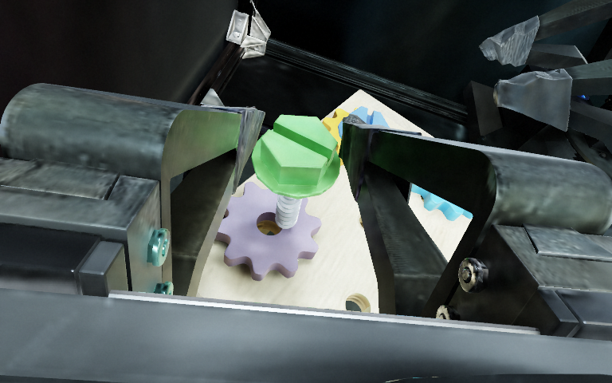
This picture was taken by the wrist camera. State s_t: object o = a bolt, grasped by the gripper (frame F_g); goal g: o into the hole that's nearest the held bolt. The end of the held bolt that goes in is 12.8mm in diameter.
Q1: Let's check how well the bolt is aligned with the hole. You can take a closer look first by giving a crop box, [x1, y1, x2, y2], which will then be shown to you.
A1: [230, 160, 340, 270]
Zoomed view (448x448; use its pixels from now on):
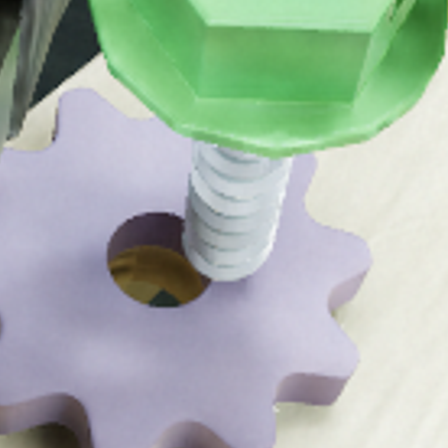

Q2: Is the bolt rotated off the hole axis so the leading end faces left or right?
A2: Right

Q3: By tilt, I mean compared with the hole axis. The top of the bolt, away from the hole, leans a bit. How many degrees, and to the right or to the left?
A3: 5° to the left

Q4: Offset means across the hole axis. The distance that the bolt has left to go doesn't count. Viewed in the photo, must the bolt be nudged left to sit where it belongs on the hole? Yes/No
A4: Yes

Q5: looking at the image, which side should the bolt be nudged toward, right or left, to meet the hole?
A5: left

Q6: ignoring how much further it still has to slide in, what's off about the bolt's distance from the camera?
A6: it's too far

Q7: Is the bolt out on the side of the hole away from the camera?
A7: Yes

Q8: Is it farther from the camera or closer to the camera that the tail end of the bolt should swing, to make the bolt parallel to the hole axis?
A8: Farther

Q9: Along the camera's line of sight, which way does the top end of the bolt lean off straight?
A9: Toward the camera

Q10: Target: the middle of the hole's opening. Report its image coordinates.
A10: [161, 258]

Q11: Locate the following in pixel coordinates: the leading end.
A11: [226, 242]

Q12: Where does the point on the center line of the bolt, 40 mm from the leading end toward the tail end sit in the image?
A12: [261, 52]

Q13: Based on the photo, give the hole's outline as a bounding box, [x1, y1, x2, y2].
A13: [107, 211, 214, 307]

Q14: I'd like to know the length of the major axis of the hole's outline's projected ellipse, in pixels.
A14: 109 px

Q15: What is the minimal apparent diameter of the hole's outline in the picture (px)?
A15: 93 px

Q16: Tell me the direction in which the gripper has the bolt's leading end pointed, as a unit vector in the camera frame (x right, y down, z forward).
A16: [-0.13, 0.53, 0.84]

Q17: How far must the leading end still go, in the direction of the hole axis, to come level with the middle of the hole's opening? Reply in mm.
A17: 3 mm

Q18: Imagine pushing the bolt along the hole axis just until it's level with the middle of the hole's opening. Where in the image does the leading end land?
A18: [222, 254]
